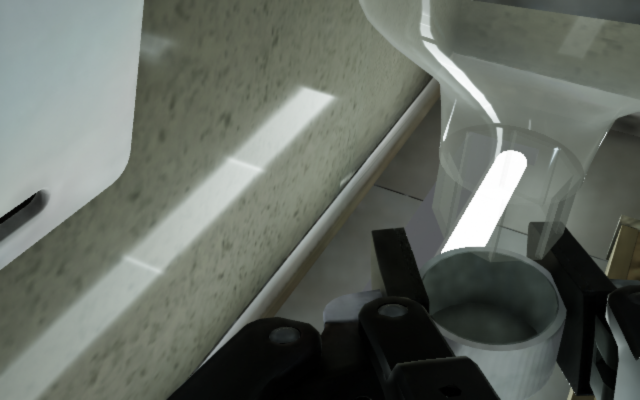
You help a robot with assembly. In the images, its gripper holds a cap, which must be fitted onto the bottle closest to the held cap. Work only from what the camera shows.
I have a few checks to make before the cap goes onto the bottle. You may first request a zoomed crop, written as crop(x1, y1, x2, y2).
crop(370, 120, 630, 380)
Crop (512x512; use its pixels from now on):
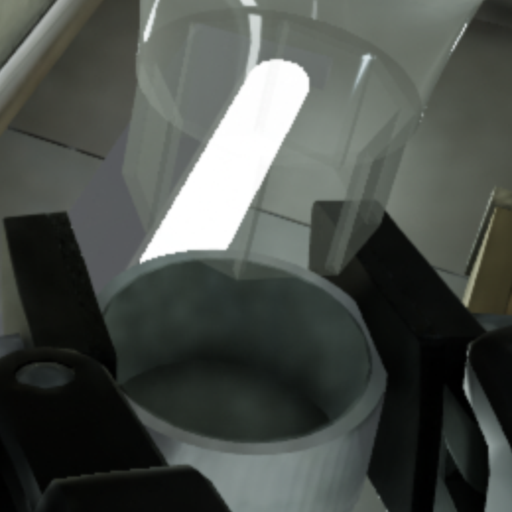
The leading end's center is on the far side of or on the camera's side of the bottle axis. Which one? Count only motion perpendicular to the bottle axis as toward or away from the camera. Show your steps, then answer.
Leading end at (232,343), bottle at (248,197)
Gap along the axis ≈ 14.3 mm
Pushed straight on, it lands at (260,234)
Its miss has a component of 33.2 px towards the camera
Scale that way ≈ 6.27 px/mm
Offset = 33.2 / 6.27 = 5.3 mm
So: Camera's side
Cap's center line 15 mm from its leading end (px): (218,446)
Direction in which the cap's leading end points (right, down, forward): [-0.03, -0.81, -0.59]
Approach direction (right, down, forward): [0.05, -0.80, -0.60]
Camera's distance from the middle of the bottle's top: 14.8 cm
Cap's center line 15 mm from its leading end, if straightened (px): (207,444)
